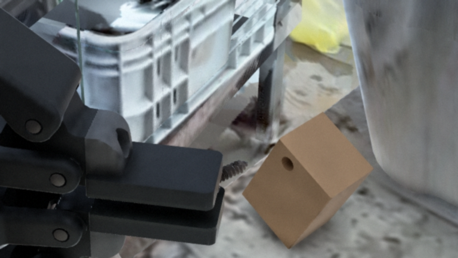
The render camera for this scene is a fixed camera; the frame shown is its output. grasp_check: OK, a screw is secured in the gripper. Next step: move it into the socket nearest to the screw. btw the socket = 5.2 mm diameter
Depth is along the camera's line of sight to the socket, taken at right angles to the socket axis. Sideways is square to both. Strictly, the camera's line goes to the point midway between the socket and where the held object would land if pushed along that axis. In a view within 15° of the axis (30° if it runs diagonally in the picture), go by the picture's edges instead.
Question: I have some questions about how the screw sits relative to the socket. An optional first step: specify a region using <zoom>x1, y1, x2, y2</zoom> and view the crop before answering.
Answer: <zoom>180, 50, 320, 190</zoom>
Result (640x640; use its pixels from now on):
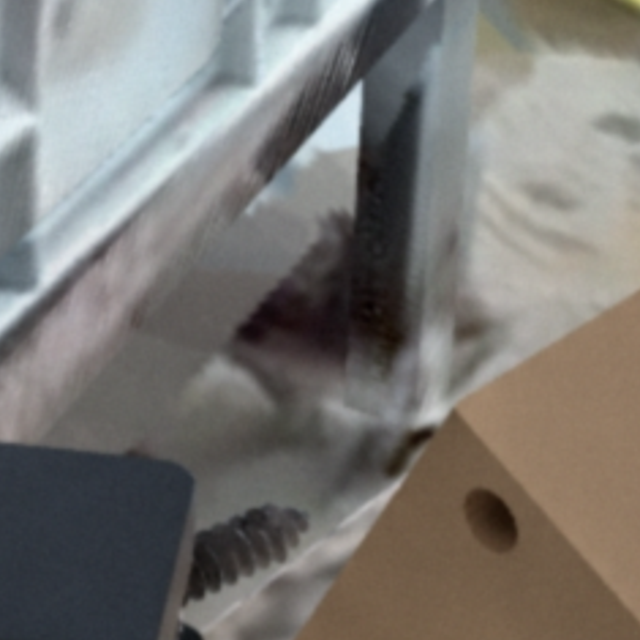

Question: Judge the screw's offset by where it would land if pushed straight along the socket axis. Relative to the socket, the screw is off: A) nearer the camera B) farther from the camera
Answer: A

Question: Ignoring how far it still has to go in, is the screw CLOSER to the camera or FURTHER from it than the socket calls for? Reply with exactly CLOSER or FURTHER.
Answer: CLOSER

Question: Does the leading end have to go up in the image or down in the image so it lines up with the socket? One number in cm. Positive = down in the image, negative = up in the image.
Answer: 0.7

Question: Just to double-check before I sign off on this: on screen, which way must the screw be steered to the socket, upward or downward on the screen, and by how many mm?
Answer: Downward, 7 mm

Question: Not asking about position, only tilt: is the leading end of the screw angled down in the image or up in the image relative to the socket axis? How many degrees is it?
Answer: Down, 7 degrees
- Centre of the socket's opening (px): (490, 520)
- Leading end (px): (305, 518)
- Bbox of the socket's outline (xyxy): [464, 487, 517, 553]
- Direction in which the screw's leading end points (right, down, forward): [0.79, -0.33, 0.51]
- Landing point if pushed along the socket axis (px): (489, 405)
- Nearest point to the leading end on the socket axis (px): (310, 636)
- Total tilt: 8 degrees
